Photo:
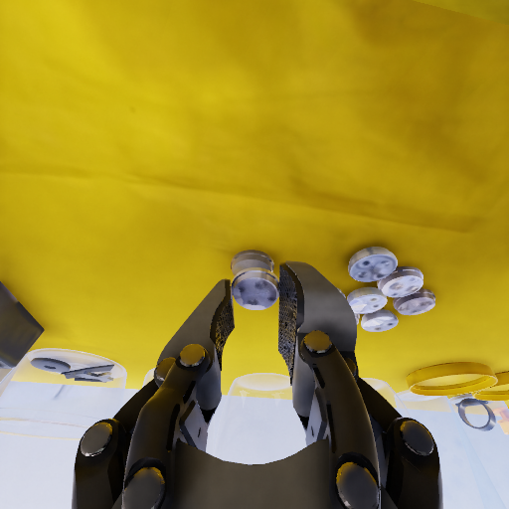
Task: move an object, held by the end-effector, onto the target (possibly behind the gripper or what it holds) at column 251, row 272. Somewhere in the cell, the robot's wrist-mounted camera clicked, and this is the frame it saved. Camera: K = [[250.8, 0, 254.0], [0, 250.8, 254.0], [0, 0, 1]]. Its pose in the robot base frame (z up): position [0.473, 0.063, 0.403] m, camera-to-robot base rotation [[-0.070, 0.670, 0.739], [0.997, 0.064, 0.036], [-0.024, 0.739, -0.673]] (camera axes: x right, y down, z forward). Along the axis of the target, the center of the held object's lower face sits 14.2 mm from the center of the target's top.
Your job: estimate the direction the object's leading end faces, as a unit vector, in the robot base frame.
[0.21, 0.03, -0.98]
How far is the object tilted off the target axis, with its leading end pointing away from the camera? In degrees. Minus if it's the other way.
12
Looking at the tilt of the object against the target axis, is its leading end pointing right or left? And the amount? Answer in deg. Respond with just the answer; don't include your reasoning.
right, 1°
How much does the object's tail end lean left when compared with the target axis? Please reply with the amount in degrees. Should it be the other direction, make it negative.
1
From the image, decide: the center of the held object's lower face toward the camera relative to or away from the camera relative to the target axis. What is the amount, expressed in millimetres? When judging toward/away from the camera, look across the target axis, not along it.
toward, 7 mm
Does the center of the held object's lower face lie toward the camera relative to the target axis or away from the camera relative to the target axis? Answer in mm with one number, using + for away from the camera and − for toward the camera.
-7
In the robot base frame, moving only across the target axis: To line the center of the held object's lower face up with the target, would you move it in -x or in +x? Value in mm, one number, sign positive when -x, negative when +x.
-7
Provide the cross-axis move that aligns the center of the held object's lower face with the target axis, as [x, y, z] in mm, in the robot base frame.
[6.7, -2.2, 0.0]
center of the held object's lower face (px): (256, 285)
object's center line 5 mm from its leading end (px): (255, 292)
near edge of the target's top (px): (252, 259)
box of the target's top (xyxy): [232, 259, 271, 284]
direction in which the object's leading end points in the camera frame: [0.04, -0.58, 0.82]
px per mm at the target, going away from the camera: 1.1
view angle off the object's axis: 43°
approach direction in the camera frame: [0.02, -0.74, 0.67]
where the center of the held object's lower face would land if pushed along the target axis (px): (256, 265)
